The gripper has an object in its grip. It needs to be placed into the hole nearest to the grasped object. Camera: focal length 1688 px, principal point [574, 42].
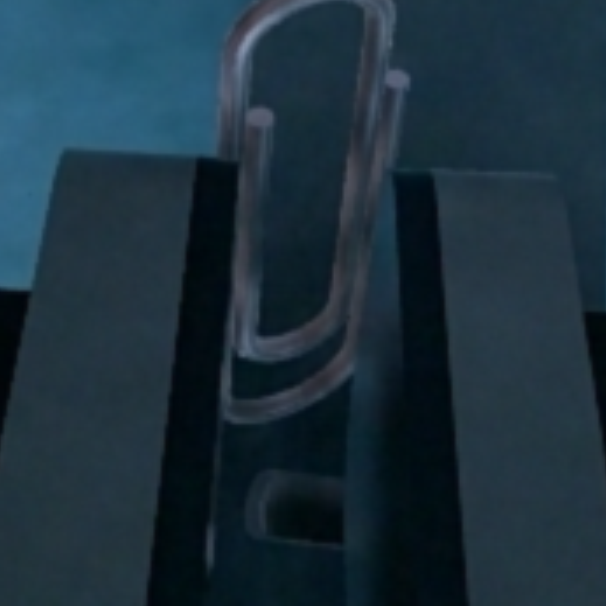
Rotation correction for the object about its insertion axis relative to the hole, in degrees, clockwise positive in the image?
+32.2
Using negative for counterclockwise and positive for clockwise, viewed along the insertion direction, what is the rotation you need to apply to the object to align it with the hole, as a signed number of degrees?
+32.2°
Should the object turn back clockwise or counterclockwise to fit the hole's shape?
clockwise
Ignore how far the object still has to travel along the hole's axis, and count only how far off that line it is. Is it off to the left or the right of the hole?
left
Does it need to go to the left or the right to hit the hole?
right
